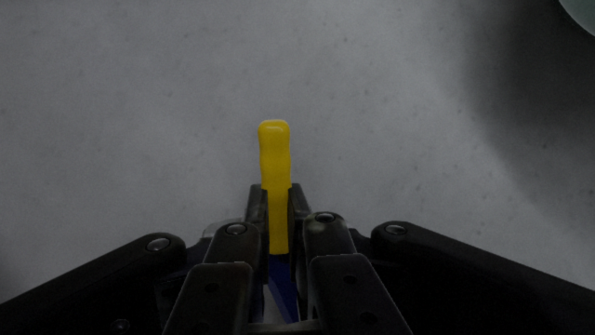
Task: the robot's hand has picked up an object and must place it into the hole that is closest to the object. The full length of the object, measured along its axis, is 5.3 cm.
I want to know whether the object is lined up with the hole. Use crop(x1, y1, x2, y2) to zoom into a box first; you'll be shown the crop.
crop(190, 120, 380, 310)
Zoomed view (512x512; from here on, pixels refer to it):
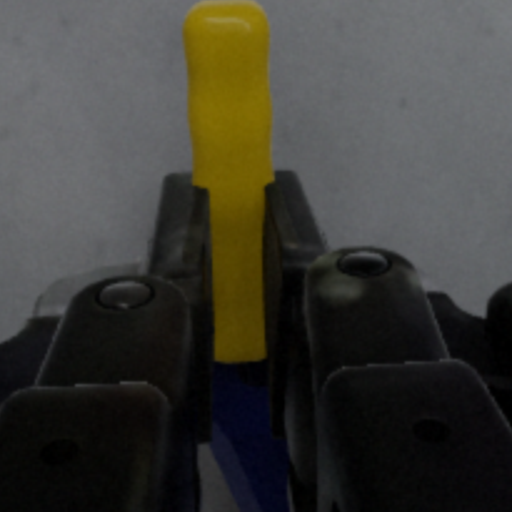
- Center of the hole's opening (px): (284, 344)
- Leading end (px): (241, 349)
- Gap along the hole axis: 1.5 mm
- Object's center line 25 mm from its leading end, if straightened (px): (188, 221)
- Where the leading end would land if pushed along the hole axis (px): (244, 356)
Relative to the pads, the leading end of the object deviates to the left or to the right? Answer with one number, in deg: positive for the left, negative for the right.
-1
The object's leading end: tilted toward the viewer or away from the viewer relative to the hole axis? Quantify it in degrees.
9° toward
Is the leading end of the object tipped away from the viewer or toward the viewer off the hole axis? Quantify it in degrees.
9° toward
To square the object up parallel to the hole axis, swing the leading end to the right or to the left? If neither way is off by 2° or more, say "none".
Right
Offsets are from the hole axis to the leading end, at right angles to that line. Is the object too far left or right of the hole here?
left
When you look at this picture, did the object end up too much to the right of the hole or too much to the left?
left
